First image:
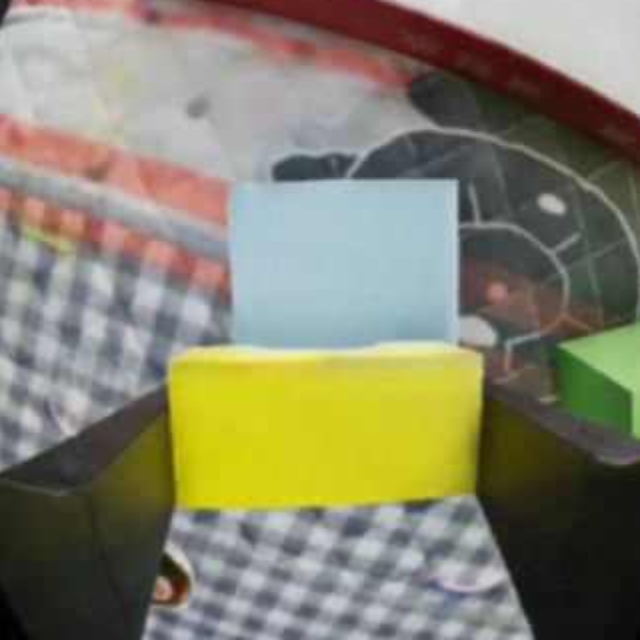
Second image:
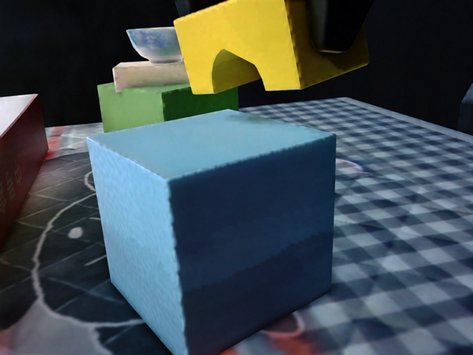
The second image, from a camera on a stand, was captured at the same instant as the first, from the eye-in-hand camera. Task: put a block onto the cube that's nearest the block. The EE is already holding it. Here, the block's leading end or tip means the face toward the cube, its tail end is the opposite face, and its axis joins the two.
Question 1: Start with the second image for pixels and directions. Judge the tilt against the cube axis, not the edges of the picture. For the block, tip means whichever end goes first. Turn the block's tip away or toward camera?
away
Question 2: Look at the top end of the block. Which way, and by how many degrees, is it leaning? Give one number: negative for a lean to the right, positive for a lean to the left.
+11°
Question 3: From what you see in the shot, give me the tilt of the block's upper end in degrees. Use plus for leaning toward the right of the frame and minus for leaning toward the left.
-11°
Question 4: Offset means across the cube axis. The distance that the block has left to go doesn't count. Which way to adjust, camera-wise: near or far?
Near.
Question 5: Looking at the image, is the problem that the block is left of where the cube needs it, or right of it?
It's right of it.
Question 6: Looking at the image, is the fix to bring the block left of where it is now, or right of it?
The fix is to bring it left.
